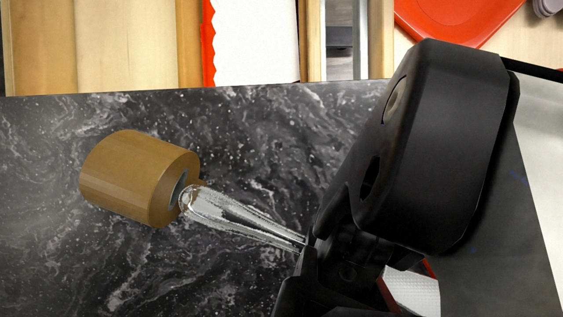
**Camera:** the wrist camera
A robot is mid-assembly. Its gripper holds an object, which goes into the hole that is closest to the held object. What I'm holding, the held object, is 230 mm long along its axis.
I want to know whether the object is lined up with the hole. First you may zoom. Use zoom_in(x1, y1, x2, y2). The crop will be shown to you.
zoom_in(120, 120, 290, 290)
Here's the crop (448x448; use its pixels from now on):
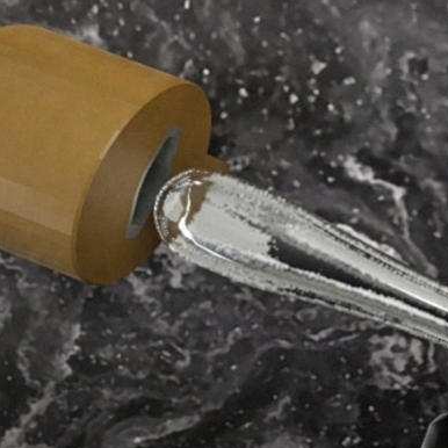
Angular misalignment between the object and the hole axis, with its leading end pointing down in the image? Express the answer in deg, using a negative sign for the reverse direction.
-1
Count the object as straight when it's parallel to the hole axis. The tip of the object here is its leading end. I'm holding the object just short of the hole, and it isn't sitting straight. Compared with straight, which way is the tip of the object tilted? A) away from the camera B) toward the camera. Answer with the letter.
A
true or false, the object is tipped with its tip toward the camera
false
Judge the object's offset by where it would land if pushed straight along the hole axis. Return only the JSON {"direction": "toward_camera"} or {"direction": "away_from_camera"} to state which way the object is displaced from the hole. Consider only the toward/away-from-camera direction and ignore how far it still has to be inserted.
{"direction": "away_from_camera"}
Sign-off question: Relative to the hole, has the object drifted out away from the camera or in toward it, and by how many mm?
Out away from the camera, 1.8 mm
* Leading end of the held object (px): (159, 196)
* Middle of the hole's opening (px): (154, 181)
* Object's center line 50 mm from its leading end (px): (365, 280)
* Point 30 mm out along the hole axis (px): (279, 229)
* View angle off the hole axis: 65 deg
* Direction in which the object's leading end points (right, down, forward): [-0.93, -0.33, 0.16]
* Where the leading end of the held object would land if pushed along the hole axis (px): (151, 193)
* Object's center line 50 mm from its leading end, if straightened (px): (369, 276)
